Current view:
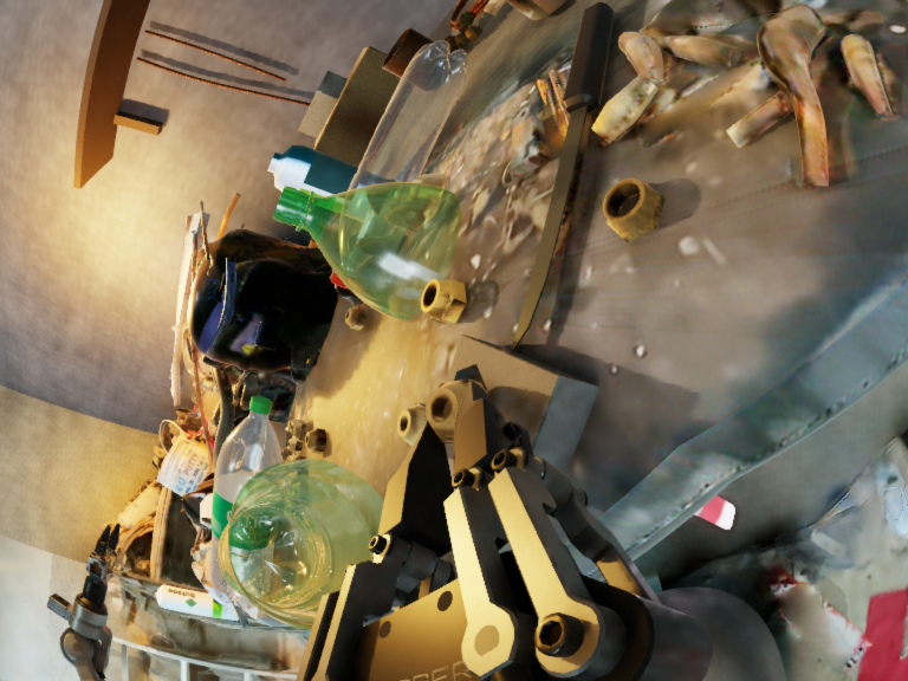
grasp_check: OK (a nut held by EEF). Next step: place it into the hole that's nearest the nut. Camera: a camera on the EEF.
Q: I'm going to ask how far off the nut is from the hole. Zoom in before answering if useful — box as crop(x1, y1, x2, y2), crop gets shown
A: crop(390, 350, 580, 540)
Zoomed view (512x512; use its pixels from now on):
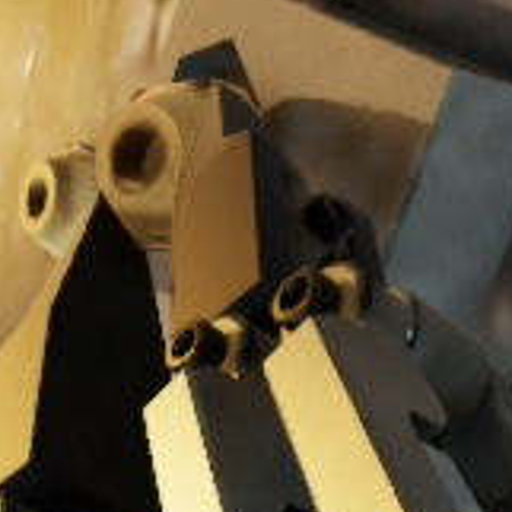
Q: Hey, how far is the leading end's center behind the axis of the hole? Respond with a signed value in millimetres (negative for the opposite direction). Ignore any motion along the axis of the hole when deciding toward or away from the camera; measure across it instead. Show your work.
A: Leading end at (211, 172), hole at (202, 121)
Gap along the axis ≈ 4.2 mm
Pushed straight in, it lands at (233, 176)
Its miss has a component of 40.8 px toward the viewer
Scale that way ≈ 3.69 px/mm
Offset = 40.8 / 3.69 = 11.1 mm
Answer: -11.1
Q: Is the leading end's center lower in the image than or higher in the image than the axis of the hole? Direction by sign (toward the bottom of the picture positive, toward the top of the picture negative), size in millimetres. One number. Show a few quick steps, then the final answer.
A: Leading end at (211, 172), hole at (202, 121)
Gap along the axis ≈ 4.2 mm
Pushed straight in, it lands at (233, 176)
Its miss has a component of 48.2 px toward the bottom of the picture
Scale that way ≈ 6.23 px/mm
Offset = 48.2 / 6.23 = 7.7 mm
Answer: 7.7
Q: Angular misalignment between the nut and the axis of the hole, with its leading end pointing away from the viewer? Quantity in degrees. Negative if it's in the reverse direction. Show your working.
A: Leading end at (211, 172)
10 mm back along its center line: (172, 164)
If it were straight, that would be at (158, 162)
The difference has a component of 11.8 px toward the viewer
At about 3.77 px/mm, that's 11.8 / 3.77 = 3.1 mm
Its rear end leans asin(3.1 / 10) = 18° that way, so its leading end points away from the viewer
Answer: 18
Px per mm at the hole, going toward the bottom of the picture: 6.1
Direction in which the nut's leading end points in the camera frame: [0.60, 0.26, 0.76]
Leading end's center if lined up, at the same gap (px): (181, 116)
